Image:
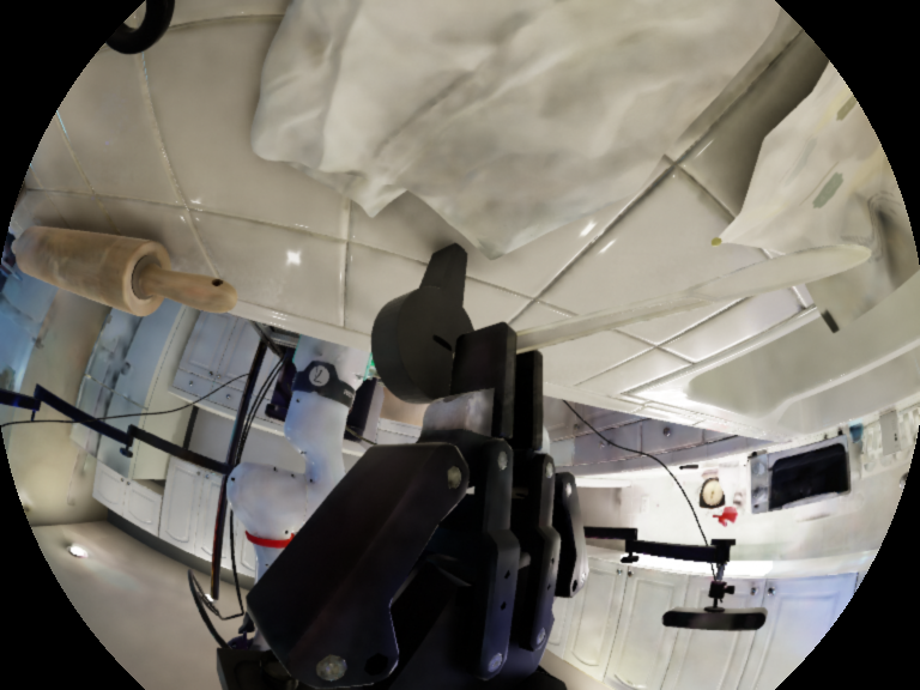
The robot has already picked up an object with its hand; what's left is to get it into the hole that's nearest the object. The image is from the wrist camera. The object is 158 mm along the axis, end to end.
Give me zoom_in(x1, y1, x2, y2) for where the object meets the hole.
zoom_in(380, 260, 550, 430)
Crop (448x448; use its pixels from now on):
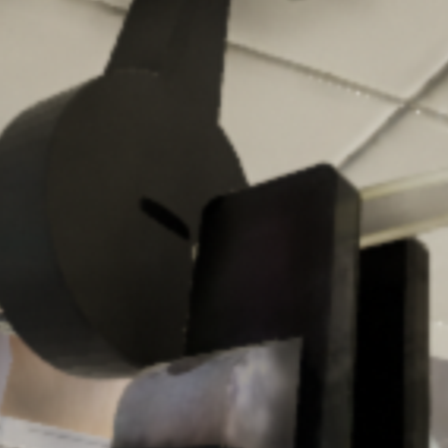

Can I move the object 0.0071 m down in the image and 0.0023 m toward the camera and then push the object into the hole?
Not yet. That move goes the wrong way. Shift the object 0.0071 m up in the image and 0.0023 m toward the camera. Then push it straight in.
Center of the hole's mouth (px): (166, 217)
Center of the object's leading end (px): (196, 258)
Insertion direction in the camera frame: [-0.77, 0.18, 0.62]
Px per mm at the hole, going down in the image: 6.6
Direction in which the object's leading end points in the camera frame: [-0.76, 0.20, 0.62]
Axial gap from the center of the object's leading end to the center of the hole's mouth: 0.0022 m
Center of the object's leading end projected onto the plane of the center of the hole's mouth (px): (186, 260)
